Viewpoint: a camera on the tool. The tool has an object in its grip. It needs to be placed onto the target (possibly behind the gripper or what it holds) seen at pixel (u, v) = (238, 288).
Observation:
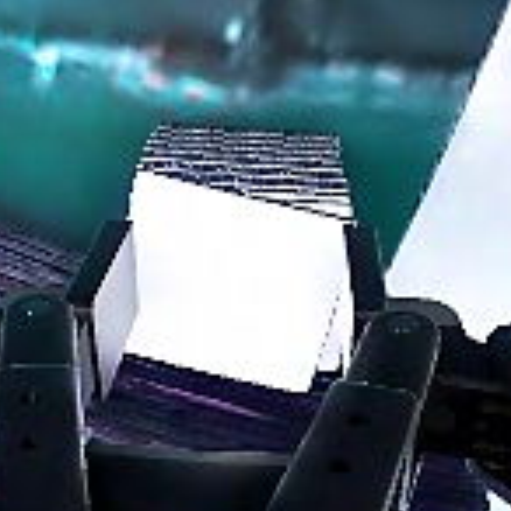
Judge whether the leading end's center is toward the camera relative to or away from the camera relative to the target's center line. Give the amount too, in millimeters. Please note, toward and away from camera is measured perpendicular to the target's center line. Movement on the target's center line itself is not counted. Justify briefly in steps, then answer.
Leading end at (227, 285), target at (238, 288)
Gap along the axis ≈ 4.3 mm
Pushed straight on, it lands at (229, 275)
Its miss has a component of 11.3 px toward the camera
Scale that way ≈ 3.68 px/mm
Offset = 11.3 / 3.68 = 3.1 mm
Answer: toward, 3.1 mm

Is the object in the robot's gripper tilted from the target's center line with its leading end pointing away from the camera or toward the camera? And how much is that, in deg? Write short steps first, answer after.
If it were straight, the object would be seen about 34° from end-on
It's seen about 29° from end-on
Its back end leans 34 - 29 = 5° toward the camera, so its leading end points away from the camera
Answer: away, 5 deg

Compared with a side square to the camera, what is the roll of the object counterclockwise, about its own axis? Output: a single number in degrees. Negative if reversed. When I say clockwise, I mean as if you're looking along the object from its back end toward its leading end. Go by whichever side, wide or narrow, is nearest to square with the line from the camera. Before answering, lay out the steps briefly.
Across its leading end, its midline runs from (121, 258) to (333, 309)
Square to the camera, that would run from (120, 262) to (334, 305)
So it's rolled about 2° clockwise
Answer: -2

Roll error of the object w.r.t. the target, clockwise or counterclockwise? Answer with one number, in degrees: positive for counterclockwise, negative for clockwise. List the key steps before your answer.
Across its leading end, its midline runs from (121, 258) to (333, 309)
Matched to the target, that would run from (120, 277) to (337, 290)
So it's rolled about 12° clockwise
Answer: -12

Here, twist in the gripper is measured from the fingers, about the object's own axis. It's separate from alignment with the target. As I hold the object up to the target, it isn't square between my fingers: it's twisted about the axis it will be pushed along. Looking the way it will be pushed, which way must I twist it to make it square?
Counterclockwise

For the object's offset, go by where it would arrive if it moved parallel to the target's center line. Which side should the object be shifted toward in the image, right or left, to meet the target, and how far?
Right, 2.5 mm

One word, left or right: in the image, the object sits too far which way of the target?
left

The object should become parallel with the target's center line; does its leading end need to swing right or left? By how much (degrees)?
0 deg

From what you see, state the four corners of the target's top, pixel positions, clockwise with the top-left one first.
(128, 191), (353, 204), (339, 372), (139, 357)

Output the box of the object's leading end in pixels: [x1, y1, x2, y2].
[106, 165, 361, 389]

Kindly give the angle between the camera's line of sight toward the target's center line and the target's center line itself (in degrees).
34 deg

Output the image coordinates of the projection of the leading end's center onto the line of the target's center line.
(236, 299)
